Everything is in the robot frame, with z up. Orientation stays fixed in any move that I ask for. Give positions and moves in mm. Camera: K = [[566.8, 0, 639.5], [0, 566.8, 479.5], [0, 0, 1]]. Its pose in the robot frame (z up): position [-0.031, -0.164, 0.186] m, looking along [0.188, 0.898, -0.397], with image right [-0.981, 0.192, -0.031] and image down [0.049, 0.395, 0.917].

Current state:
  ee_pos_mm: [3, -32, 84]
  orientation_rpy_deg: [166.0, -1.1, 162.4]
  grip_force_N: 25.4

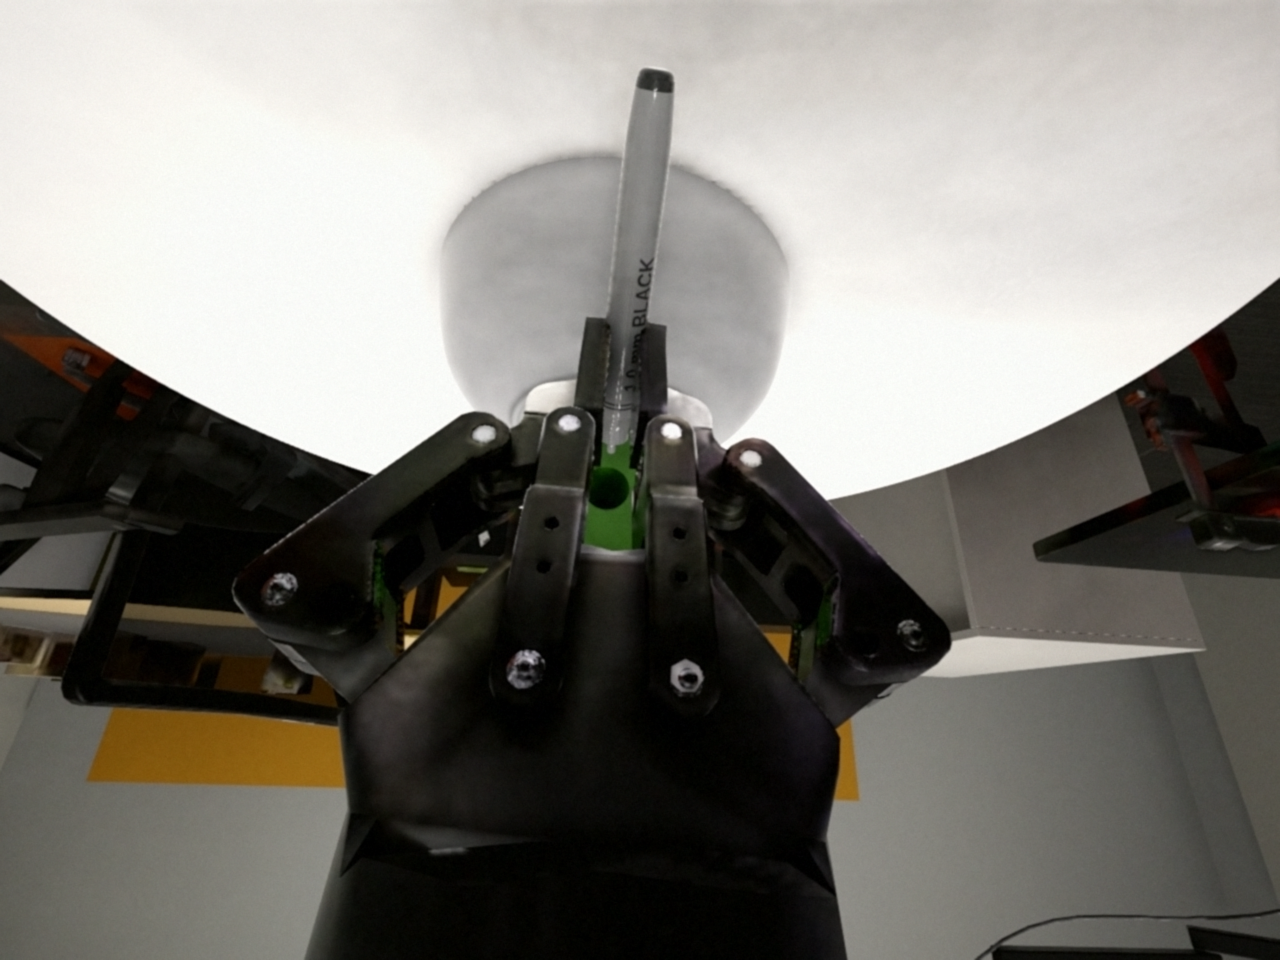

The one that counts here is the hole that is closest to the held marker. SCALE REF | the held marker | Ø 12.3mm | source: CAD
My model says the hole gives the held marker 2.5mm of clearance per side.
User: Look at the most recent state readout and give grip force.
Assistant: 25.4 N
